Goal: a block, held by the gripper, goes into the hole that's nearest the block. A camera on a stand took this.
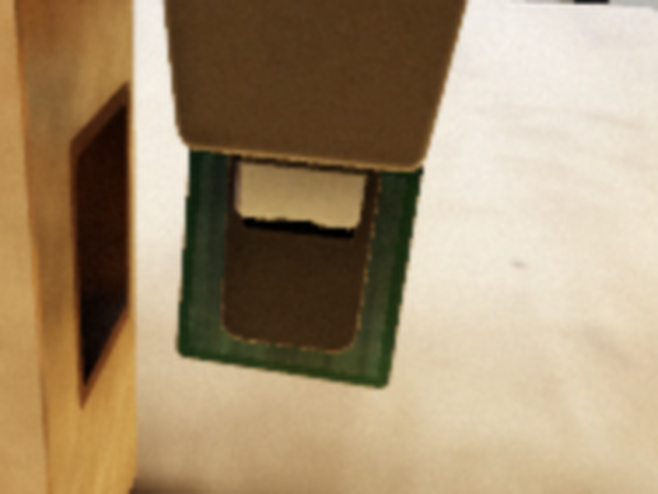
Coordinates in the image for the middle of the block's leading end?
(195, 229)
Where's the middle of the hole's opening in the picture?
(104, 242)
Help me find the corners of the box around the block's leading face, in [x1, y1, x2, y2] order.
[172, 107, 217, 360]
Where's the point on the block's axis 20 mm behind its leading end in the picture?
(309, 243)
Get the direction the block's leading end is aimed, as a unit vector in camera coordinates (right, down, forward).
[-0.98, -0.13, 0.18]
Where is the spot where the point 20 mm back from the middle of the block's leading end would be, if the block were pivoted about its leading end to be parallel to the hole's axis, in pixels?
(309, 242)
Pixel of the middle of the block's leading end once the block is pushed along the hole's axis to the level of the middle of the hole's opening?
(124, 220)
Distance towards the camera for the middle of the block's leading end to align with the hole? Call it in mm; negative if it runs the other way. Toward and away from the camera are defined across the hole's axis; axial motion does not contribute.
12
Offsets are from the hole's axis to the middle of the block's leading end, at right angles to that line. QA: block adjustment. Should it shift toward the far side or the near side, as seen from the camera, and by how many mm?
Near side, 12 mm
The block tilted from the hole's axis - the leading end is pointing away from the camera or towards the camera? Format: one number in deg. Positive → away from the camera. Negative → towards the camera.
1
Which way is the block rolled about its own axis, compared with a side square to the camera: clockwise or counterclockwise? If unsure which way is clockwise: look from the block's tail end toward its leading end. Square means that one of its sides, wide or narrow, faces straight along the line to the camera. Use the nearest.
counterclockwise
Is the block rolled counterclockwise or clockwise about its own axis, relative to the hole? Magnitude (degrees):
9 degrees clockwise
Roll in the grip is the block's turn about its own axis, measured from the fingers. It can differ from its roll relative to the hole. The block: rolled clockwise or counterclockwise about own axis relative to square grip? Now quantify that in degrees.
11 degrees clockwise
